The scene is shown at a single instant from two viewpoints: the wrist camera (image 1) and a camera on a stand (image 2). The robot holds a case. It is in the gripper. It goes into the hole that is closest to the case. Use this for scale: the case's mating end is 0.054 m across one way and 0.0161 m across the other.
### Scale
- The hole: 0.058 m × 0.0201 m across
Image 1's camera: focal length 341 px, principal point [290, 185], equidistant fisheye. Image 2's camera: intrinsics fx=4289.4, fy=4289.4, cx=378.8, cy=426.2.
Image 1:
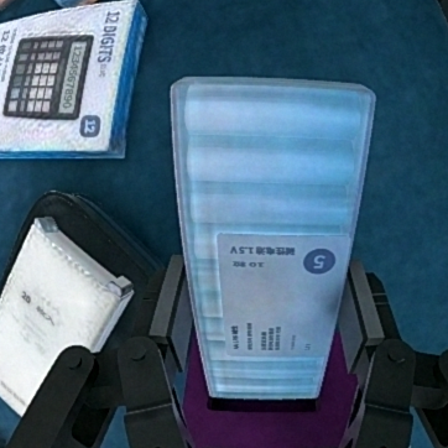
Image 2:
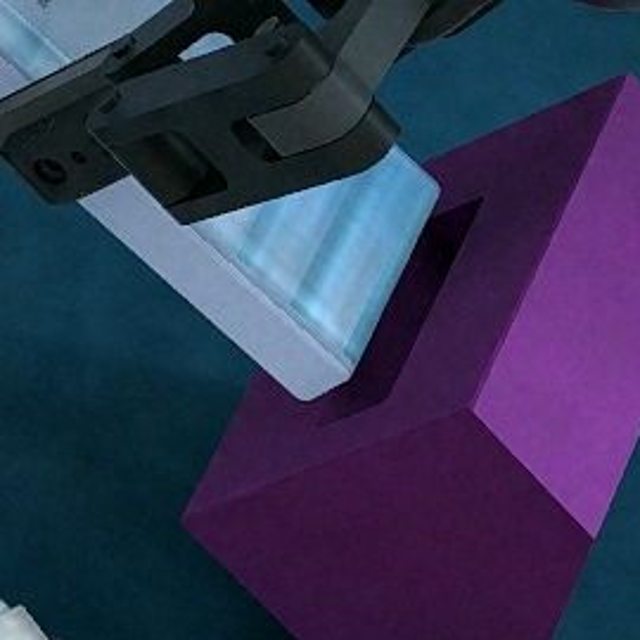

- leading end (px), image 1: [264, 387]
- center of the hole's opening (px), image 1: [264, 395]
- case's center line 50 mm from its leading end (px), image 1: [265, 327]
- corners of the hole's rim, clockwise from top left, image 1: [209, 376], [318, 378], [321, 411], [206, 409]
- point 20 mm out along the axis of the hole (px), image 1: [264, 379]
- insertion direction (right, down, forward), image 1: [-0.07, 0.86, 0.51]
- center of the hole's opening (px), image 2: [401, 310]
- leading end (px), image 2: [376, 296]
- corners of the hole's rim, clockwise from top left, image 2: [415, 224], [486, 193], [386, 401], [313, 430]
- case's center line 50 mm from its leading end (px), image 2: [192, 125]
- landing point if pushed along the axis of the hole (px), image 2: [392, 314]
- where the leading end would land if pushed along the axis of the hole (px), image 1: [263, 391]

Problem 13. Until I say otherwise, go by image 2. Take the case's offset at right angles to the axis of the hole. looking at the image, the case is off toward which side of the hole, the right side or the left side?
the left side

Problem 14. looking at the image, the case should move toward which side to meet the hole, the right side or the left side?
the right side

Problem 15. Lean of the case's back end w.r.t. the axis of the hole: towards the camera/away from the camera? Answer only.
away

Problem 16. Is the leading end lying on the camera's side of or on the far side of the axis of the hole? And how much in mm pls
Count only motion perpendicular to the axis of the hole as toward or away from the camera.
far side, 1.6 mm
